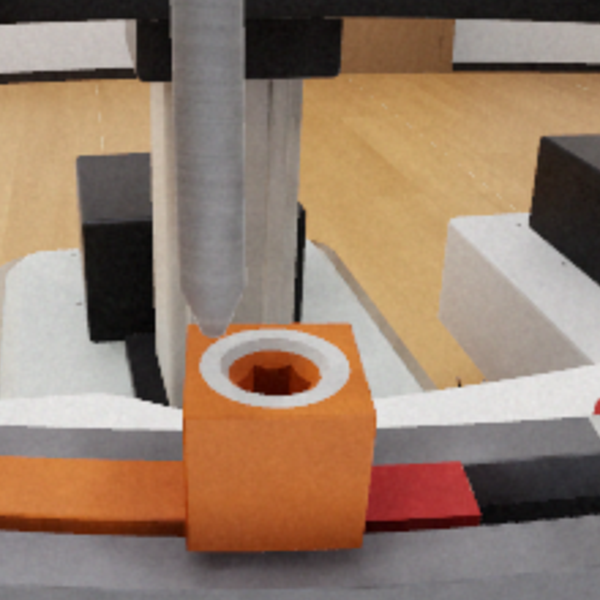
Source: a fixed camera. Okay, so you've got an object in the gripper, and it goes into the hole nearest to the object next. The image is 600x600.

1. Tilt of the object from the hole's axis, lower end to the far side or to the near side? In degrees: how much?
Near side, 4°

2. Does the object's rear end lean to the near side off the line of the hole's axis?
No

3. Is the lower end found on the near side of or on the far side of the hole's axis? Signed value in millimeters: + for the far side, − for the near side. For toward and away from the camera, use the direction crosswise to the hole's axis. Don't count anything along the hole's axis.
-5

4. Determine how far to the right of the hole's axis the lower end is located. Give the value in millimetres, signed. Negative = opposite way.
-6

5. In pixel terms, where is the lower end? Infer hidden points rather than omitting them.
(213, 334)

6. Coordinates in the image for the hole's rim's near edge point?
(276, 393)

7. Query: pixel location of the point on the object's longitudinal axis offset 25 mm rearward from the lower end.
(207, 61)

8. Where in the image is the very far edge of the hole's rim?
(274, 340)

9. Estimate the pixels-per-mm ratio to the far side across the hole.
5.2

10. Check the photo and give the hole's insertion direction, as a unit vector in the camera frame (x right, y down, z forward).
[-0.03, 0.94, 0.35]

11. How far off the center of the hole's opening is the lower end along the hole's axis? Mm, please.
6 mm

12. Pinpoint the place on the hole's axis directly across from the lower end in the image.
(277, 310)

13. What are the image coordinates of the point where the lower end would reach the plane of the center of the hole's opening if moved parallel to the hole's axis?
(213, 392)

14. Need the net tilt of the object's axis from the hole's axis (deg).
4°
